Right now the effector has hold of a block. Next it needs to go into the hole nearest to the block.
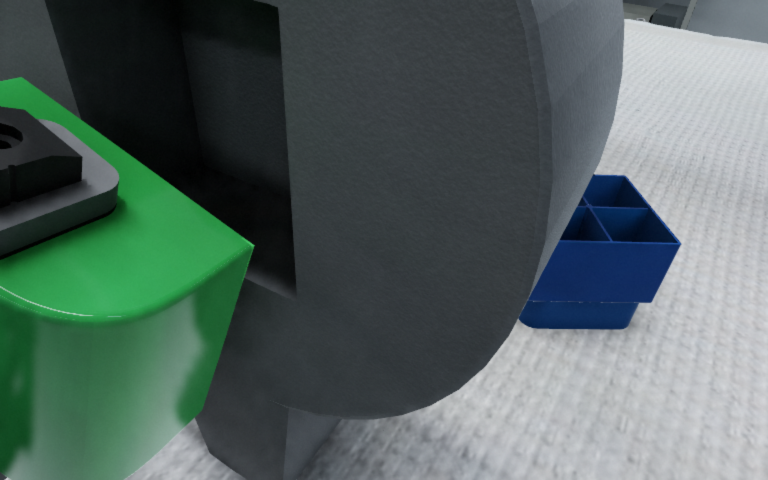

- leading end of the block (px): [120, 263]
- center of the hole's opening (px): [171, 138]
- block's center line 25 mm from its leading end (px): [15, 323]
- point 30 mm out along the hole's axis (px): [38, 198]
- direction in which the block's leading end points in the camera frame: [0.44, -0.44, 0.79]
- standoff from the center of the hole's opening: 15.2 mm
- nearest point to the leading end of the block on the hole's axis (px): [111, 165]
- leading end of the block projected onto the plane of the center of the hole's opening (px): [170, 232]
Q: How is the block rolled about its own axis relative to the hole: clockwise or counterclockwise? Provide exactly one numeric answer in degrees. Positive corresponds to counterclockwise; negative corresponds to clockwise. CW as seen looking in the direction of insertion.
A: -19
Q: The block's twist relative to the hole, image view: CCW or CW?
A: CW
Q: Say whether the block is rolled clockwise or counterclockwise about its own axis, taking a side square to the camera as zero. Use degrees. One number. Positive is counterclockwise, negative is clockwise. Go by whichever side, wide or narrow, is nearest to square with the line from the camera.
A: 33
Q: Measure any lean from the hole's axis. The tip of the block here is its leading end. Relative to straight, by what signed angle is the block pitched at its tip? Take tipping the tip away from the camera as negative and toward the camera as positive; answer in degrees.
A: -6°
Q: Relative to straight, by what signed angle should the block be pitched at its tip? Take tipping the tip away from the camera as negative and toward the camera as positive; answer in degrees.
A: +6°
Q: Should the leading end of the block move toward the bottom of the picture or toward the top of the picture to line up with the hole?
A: up
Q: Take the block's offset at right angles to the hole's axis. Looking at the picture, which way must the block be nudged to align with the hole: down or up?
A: Up
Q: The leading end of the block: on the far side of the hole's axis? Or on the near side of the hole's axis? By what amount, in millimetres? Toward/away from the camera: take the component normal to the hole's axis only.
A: far side, 22.7 mm
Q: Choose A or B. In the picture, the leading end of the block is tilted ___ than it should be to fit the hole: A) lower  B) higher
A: A
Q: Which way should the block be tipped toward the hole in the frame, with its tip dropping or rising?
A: rising
